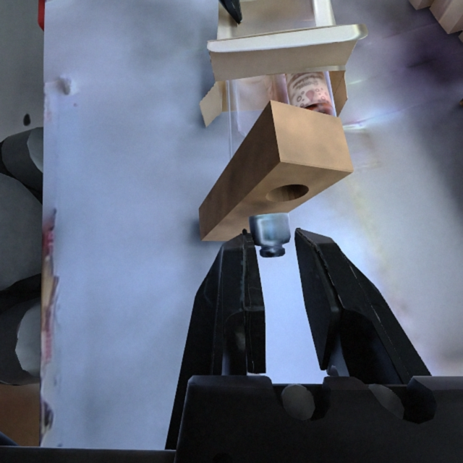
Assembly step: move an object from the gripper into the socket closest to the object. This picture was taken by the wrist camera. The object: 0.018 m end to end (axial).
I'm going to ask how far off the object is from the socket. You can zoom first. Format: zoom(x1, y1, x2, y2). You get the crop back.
zoom(180, 160, 310, 290)
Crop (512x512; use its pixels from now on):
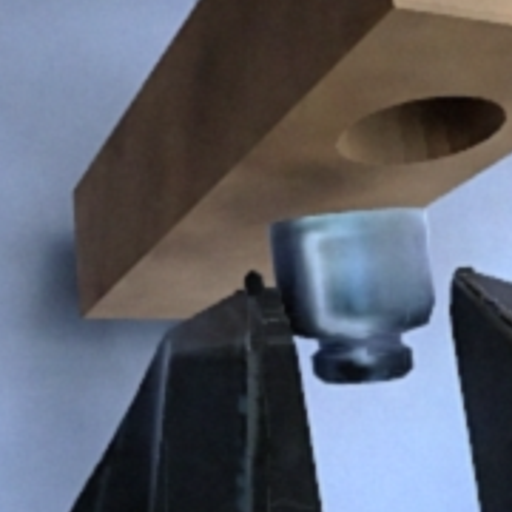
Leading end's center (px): [345, 217]
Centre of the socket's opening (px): [420, 133]
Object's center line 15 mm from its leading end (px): [360, 350]
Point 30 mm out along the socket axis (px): [466, 407]
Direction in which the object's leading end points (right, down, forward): [-0.10, -0.99, 0.02]
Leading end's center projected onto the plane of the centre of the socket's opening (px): [337, 159]
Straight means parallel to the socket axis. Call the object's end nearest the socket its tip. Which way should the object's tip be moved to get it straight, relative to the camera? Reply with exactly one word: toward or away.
away
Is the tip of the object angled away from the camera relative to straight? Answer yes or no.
no
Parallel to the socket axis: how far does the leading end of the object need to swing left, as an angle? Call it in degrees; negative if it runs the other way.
2
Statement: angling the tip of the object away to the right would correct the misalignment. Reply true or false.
false
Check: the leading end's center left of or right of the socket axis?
Left
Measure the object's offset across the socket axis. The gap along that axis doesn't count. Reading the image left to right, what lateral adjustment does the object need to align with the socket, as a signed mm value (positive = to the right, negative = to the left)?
+9.3 mm
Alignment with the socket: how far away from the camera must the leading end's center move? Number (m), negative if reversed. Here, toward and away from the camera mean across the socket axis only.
-0.0033
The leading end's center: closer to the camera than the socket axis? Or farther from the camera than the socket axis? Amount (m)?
Farther, 0.0033 m
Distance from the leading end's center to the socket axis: 0.0099 m
